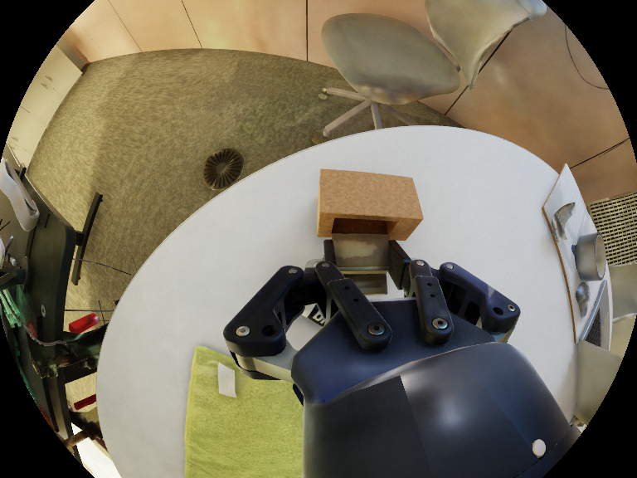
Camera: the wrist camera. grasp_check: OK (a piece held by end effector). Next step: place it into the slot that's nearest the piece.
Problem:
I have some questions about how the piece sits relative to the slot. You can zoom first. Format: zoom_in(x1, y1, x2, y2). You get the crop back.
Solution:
zoom_in(300, 200, 430, 330)
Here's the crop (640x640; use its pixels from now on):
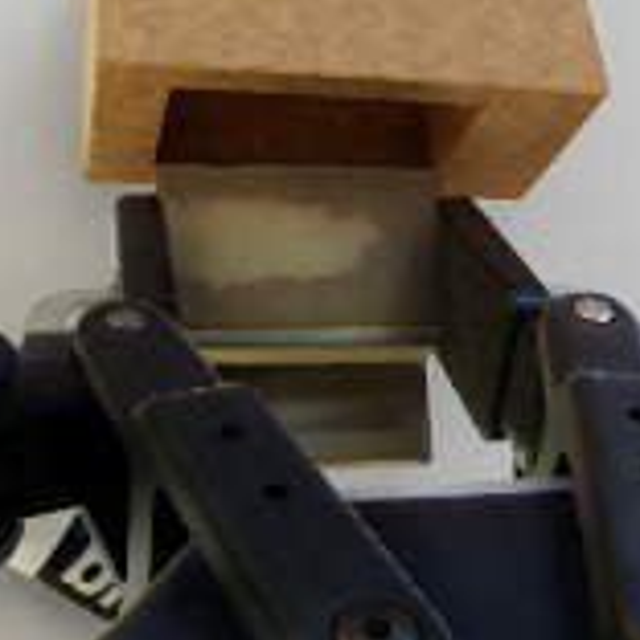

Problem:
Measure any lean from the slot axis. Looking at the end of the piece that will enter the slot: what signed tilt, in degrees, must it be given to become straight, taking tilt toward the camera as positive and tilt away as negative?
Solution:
-5°

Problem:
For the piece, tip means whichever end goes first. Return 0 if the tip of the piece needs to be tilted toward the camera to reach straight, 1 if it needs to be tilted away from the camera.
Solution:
1

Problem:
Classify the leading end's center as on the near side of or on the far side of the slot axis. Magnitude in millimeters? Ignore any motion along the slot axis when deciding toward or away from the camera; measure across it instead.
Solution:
Far side, 9.4 mm

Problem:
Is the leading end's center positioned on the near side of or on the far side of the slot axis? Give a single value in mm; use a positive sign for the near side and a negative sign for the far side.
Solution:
-9.4

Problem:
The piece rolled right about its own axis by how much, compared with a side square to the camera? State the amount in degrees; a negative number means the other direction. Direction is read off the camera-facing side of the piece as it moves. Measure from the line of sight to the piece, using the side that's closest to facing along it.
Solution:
13

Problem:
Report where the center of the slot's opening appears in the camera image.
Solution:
(314, 136)

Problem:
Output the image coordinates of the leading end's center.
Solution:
(290, 188)

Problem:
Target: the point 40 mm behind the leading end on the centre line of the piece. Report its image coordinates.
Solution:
(306, 445)

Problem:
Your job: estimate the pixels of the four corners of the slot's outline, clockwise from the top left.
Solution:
(169, 87), (484, 105), (434, 178), (152, 165)

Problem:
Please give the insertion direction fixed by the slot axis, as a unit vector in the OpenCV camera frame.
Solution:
[0.02, -0.89, 0.46]

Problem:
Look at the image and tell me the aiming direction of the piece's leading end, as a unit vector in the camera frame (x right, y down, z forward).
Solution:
[0.00, -0.92, 0.38]

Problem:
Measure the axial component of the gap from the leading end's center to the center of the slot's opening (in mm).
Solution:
3.5 mm

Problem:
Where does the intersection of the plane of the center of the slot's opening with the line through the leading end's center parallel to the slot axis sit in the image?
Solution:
(288, 168)

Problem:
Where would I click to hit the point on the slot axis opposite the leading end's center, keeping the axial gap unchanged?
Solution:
(316, 156)

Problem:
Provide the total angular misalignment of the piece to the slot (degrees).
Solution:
5°
